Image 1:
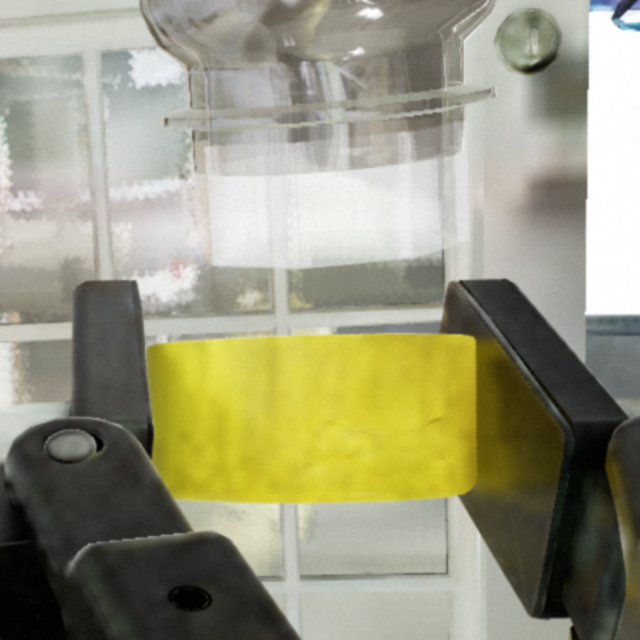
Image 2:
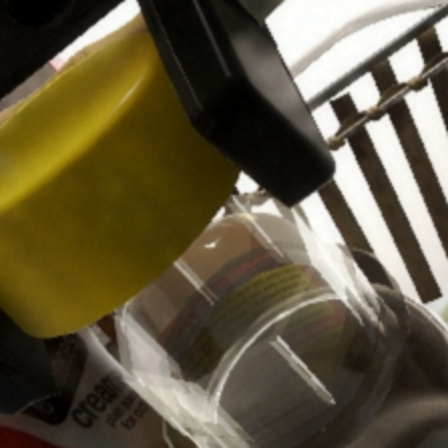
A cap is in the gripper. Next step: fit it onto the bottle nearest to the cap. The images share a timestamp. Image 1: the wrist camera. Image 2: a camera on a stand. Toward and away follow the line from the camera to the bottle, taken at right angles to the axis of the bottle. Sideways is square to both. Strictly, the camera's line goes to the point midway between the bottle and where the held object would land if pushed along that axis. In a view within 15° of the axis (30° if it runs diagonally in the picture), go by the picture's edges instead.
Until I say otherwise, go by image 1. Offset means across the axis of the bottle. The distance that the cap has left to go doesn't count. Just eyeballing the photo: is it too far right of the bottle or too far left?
It's too far left.

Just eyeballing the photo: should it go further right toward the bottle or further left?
It should go further right.

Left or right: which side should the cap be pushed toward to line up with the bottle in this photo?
right

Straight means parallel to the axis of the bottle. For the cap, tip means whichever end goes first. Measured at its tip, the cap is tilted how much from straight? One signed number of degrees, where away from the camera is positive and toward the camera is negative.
+13.7°

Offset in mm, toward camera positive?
6.8 mm

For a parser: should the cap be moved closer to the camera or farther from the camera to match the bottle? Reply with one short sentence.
It should be moved farther from the camera.

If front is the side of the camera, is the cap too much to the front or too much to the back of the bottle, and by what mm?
Too much to the front, 6.8 mm.
